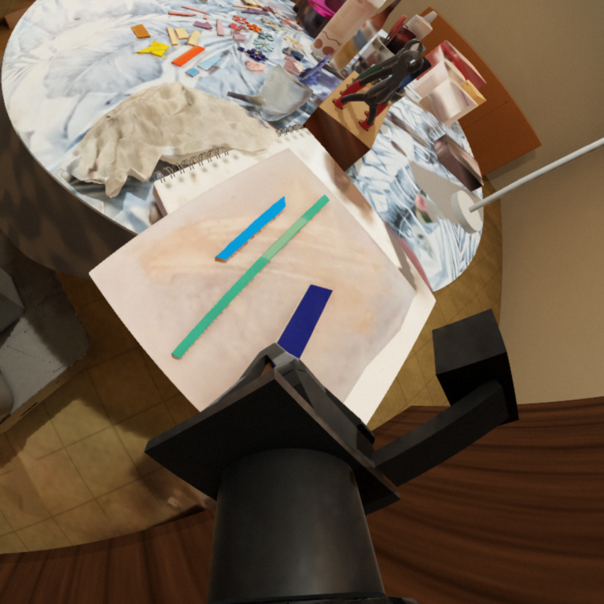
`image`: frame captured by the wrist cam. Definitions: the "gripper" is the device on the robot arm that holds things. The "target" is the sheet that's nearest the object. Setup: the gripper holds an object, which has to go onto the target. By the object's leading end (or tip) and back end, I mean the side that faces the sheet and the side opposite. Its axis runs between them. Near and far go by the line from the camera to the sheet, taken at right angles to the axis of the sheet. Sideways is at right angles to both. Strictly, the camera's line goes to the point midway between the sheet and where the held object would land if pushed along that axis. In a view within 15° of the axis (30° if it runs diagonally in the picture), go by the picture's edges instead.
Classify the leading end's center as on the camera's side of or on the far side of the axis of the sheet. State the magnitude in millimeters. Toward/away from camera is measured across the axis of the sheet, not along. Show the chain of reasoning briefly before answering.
Leading end at (302, 321), sheet at (293, 289)
Gap along the axis ≈ 32.6 mm
Pushed straight on, it lands at (283, 327)
Its miss has a component of 25.3 px towards the camera
Scale that way ≈ 0.98 px/mm
Offset = 25.3 / 0.98 = 25.8 mm
=> 25.8 mm to the camera's side
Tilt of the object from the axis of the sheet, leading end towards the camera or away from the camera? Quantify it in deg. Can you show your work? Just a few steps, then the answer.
If it were straight, the object would be seen about 32° from end-on
It's seen about 51° from end-on
Its back end leans 51 - 32 = 19° away from the camera, so its leading end points towards the camera
=> 19° towards
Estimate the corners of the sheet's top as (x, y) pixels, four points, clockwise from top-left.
(80, 278), (297, 143), (418, 297), (289, 491)
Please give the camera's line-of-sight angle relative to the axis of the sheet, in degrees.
33
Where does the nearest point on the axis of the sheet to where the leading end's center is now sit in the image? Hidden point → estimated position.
(312, 278)
